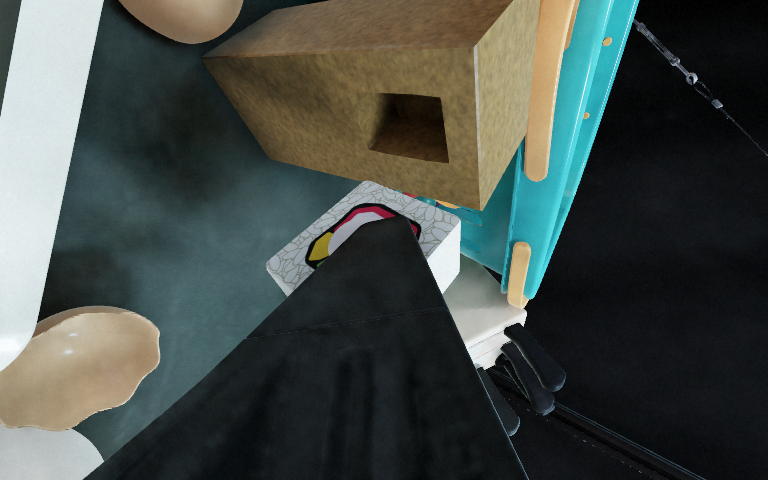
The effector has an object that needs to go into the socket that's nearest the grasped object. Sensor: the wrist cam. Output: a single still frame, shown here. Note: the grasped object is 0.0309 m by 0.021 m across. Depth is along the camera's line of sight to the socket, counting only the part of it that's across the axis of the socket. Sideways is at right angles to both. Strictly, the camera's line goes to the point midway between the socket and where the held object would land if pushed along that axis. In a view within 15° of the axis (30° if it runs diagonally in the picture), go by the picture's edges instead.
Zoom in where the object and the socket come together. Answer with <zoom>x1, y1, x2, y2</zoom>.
<zoom>290, 0, 650, 360</zoom>
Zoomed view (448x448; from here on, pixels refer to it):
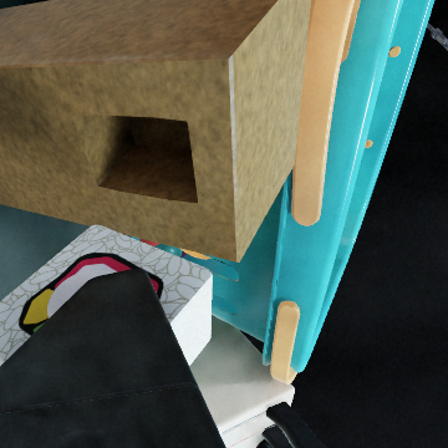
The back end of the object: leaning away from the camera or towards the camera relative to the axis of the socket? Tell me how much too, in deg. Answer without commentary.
towards, 1 degree
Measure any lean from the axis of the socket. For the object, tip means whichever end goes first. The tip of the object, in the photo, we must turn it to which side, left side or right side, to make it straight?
left
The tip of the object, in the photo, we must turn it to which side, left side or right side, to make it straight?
left
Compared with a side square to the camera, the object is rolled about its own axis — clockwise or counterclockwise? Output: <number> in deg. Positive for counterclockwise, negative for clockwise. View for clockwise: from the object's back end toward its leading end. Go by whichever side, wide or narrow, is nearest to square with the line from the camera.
34
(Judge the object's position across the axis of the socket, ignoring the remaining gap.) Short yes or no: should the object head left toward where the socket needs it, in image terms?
Yes
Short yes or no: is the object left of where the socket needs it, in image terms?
No
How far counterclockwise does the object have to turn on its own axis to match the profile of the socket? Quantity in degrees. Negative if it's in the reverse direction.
3
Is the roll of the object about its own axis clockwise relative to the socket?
yes
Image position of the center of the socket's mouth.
(134, 159)
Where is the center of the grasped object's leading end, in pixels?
(153, 278)
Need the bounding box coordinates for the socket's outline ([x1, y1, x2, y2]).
[70, 113, 198, 205]
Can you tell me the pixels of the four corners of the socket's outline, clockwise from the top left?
(70, 113), (187, 119), (198, 205), (98, 187)
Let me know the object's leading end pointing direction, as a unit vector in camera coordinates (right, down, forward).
[0.64, -0.64, 0.43]
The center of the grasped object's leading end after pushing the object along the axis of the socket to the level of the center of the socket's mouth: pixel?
(202, 206)
